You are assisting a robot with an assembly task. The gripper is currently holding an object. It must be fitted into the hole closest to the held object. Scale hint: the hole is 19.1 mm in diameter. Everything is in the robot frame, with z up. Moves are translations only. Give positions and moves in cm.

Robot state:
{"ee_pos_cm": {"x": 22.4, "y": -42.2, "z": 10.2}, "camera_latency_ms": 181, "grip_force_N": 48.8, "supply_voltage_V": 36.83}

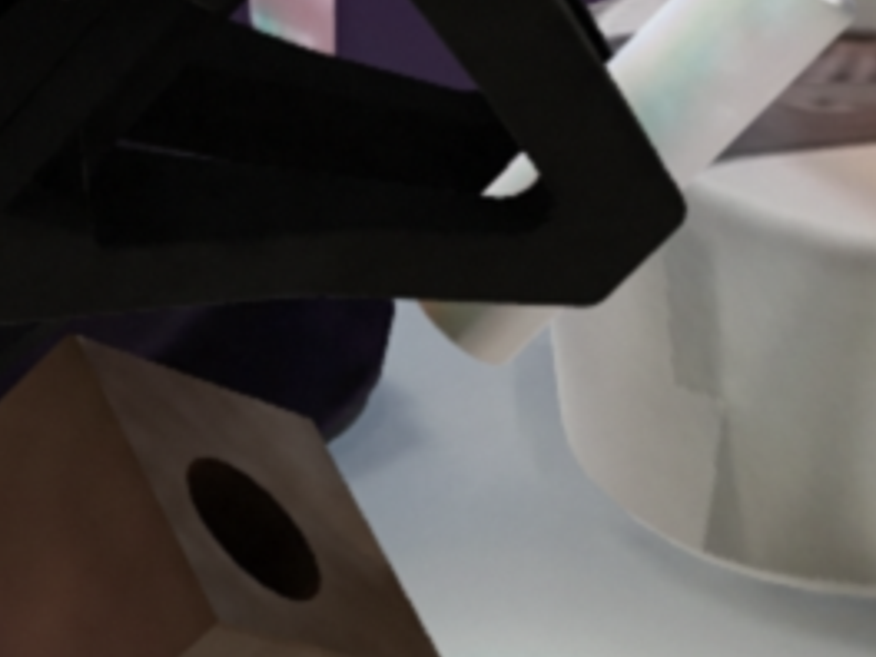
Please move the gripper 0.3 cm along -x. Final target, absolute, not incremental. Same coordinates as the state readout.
{"x": 22.1, "y": -42.2, "z": 10.2}
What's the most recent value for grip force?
48.8 N
